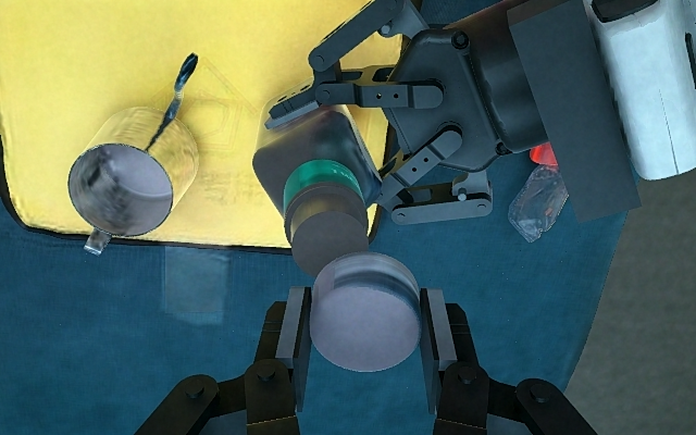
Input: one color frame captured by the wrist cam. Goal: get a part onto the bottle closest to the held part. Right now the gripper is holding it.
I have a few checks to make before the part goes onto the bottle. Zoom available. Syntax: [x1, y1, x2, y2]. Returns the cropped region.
[270, 210, 480, 420]
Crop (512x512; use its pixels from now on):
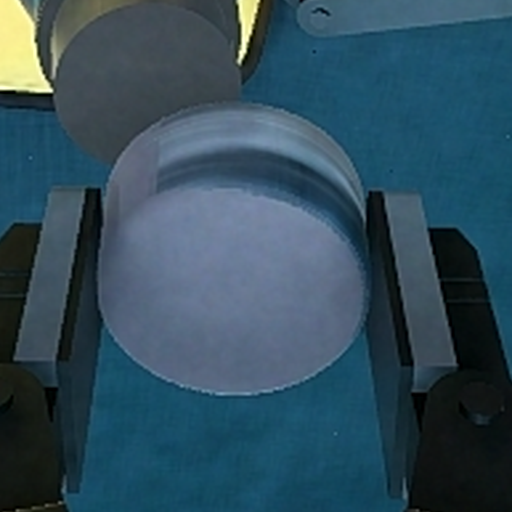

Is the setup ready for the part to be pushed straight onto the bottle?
Not yet. Tilt the part's back end 7.8° right and 3.3° towards the camera, pivoting on its leading end. Shift the part 10 mm left and 9 mm towards the camera. Then push it straight on.
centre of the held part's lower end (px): (233, 209)
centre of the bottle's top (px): (148, 89)
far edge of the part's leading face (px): (251, 307)
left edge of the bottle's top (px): (54, 106)
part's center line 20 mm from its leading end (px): (233, 297)
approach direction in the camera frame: [-0.09, -0.42, 0.90]
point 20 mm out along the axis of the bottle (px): (156, 150)
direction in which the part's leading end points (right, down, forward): [0.03, -0.49, 0.87]
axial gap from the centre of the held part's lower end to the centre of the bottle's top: 27 mm
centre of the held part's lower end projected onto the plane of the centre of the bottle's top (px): (214, 123)
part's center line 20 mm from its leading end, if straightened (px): (251, 288)
